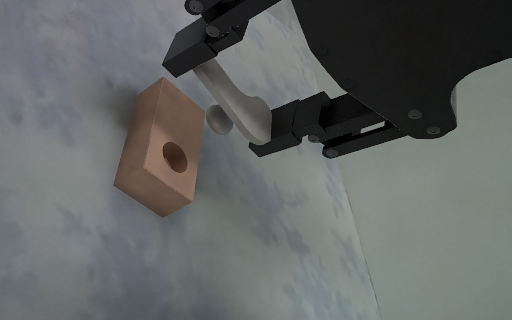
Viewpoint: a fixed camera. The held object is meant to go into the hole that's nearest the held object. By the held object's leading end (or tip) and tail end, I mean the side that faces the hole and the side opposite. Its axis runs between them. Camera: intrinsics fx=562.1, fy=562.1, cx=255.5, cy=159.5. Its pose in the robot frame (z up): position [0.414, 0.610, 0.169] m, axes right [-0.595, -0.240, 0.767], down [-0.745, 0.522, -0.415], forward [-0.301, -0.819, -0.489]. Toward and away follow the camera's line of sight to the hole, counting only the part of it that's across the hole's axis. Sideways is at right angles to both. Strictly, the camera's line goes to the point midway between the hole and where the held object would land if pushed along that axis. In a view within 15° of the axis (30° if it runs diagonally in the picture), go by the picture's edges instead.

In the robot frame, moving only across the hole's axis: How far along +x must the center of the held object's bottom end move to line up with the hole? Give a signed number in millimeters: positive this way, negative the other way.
-3
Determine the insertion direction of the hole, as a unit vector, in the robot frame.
[0.00, 0.00, -1.00]
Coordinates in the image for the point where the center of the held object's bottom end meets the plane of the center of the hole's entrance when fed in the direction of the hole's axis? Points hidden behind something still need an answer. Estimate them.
(171, 148)
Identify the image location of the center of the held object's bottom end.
(212, 124)
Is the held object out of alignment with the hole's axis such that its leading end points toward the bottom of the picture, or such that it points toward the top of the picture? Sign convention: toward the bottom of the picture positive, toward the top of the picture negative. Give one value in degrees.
-1
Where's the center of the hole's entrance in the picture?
(175, 157)
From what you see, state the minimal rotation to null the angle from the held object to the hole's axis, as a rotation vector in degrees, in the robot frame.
[0, 1, 0]
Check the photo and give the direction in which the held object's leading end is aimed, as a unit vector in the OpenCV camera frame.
[-0.77, 0.41, 0.48]
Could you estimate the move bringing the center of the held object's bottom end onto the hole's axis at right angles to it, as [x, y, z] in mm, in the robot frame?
[-3.3, 1.8, 0.0]
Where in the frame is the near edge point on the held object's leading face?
(206, 127)
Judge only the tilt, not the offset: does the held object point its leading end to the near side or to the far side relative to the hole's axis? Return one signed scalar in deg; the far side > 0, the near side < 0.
0
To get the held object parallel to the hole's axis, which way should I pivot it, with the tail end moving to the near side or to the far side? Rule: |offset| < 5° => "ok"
ok
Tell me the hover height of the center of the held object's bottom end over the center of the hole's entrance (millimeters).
23
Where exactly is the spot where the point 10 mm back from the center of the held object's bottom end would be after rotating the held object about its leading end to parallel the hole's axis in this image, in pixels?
(231, 112)
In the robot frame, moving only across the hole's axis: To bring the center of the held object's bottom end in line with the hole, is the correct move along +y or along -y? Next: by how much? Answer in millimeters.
2 mm +y
